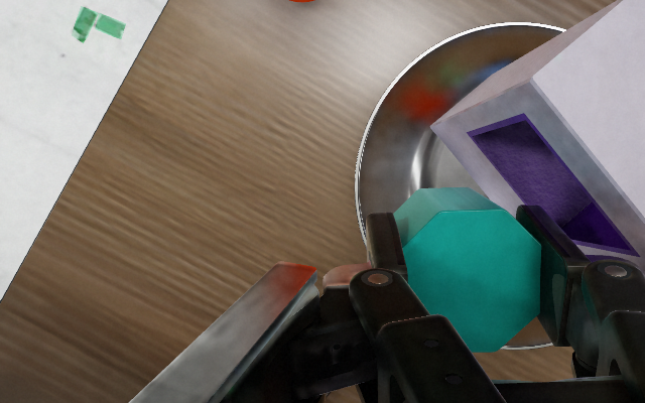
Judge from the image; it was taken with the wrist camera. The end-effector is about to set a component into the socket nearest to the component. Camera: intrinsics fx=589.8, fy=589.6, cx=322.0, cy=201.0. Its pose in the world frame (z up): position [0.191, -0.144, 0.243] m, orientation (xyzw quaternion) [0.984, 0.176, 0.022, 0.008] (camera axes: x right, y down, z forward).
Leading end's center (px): (504,214)
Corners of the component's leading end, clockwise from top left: (466,183), (501,204), (551,254), (506,222)
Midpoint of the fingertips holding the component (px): (453,238)
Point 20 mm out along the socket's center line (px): (486,232)
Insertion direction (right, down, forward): [0.77, -0.64, 0.02]
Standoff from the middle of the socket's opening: 13.1 mm
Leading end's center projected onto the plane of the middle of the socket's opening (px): (539,184)
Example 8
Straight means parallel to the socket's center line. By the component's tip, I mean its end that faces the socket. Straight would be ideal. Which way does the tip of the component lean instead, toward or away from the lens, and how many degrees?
Toward the lens, 10°
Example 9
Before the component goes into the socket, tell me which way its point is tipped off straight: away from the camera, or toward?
Toward
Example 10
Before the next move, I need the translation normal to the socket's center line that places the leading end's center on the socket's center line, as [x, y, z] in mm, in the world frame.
[0.4, -0.2, 0.3]
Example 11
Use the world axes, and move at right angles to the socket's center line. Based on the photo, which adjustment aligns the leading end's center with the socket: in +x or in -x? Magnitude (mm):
0.4 mm +x
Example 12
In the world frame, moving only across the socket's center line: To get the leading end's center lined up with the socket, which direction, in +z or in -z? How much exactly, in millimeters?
0.3 mm +z
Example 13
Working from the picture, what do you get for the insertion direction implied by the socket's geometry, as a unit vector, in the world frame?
[0.50, 0.87, 0.00]
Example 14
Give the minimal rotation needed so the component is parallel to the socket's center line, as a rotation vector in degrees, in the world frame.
[-7, 4, -6]
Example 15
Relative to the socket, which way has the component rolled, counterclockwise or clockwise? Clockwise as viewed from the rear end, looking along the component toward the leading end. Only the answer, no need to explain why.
Clockwise
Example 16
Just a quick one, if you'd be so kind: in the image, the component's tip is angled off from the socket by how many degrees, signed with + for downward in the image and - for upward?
-4°
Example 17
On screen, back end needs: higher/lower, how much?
Higher, 4°
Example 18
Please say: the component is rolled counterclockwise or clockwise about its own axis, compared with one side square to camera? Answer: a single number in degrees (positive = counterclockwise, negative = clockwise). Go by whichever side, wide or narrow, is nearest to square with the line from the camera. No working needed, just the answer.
-18
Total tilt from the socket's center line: 10 degrees
